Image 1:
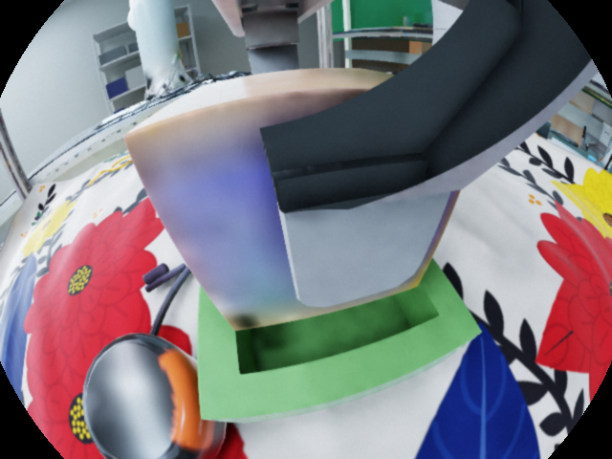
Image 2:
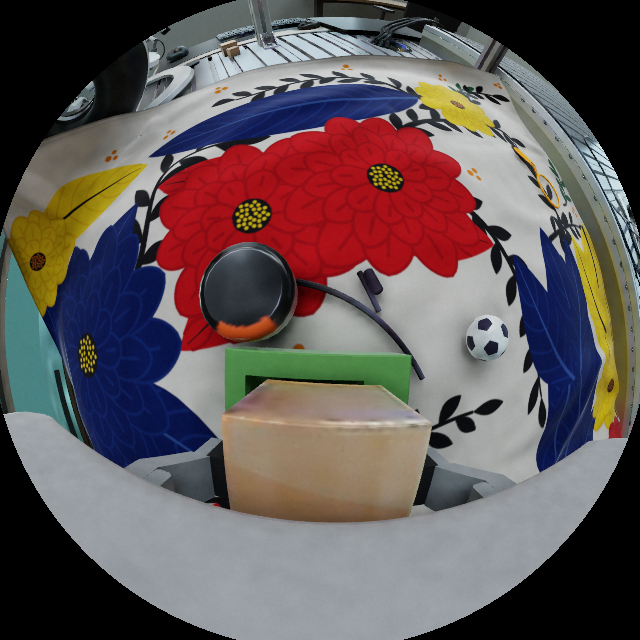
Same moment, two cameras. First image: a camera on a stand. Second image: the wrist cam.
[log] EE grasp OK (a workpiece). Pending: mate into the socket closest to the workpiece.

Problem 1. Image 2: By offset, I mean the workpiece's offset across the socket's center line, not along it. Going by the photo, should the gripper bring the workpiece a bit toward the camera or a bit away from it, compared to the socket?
A bit away from the camera, 1 mm.
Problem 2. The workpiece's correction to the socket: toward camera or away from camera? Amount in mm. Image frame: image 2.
Away from camera, 1 mm.
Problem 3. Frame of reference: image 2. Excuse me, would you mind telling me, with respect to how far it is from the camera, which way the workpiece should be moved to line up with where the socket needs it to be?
Farther from the camera
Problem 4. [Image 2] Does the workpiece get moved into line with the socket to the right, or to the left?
left
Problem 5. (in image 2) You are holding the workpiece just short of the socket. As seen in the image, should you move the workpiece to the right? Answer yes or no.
No
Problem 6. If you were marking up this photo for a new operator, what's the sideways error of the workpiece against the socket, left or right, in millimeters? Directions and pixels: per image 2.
Right, 10 mm
